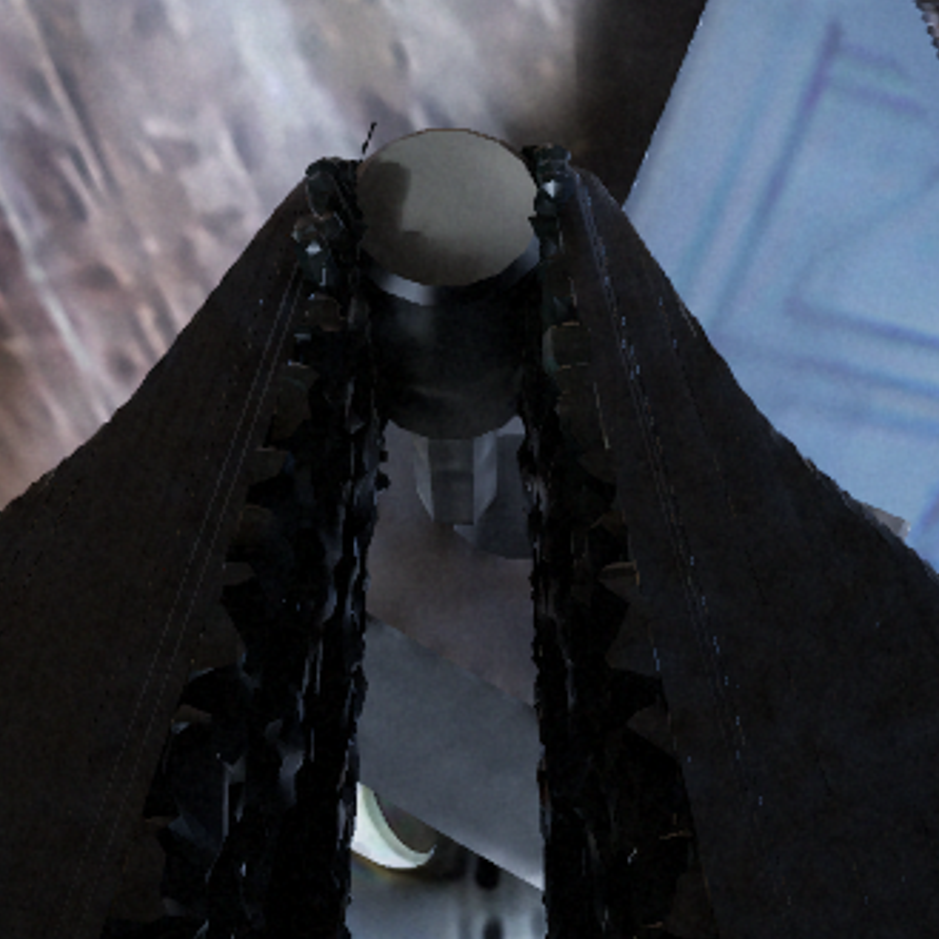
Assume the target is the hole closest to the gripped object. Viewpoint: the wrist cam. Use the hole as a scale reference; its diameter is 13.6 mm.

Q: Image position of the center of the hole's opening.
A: [522, 494]

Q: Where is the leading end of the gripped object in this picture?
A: [456, 496]

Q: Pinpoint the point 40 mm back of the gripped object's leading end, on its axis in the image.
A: [447, 265]

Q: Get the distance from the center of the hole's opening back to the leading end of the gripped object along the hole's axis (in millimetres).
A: 3 mm

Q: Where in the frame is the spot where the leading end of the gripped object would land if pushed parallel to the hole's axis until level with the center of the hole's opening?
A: [456, 513]

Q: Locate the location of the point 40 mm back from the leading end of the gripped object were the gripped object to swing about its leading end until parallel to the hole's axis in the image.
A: [453, 161]

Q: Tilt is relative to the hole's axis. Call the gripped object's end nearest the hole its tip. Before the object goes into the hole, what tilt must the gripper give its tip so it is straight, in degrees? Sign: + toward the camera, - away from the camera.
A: +12°

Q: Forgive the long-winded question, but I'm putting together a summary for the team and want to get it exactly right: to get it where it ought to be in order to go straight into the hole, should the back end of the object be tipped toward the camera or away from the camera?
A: Away

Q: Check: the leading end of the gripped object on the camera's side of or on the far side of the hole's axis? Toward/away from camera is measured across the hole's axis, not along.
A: Camera's side

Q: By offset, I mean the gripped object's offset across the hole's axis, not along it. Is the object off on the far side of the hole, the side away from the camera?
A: No

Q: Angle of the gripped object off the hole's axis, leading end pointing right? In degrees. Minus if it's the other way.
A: 0

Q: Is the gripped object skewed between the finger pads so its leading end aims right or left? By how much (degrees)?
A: 0 degrees
